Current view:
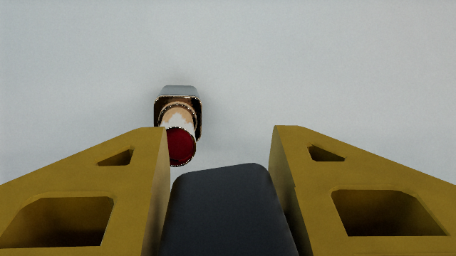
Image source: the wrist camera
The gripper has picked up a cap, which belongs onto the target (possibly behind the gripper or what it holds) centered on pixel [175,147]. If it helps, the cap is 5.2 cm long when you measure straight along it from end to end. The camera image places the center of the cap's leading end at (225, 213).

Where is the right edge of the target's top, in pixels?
(196, 146)
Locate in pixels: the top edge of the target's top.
(174, 126)
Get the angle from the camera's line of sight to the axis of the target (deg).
13
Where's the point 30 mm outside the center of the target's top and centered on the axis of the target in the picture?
(171, 190)
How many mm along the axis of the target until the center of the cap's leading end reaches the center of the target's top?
Hard to tell from nearly end-on: roughly 22 to 33 mm. A look from the side would settle it.
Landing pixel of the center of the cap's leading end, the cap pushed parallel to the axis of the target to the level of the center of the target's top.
(212, 161)
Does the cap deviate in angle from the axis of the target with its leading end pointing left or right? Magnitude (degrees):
4 deg right
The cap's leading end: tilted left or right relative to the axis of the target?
right
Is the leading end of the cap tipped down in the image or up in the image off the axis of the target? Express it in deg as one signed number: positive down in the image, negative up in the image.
-6
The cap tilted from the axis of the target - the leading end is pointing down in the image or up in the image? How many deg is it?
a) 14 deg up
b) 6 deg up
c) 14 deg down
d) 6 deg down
b
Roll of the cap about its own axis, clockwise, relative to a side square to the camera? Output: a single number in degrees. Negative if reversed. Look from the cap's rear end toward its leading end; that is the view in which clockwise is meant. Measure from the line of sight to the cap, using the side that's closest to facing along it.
-5
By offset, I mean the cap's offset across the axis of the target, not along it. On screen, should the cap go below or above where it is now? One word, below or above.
above
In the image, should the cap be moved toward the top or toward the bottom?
Top
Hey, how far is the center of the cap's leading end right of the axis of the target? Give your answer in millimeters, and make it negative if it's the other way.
8
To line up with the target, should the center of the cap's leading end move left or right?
left
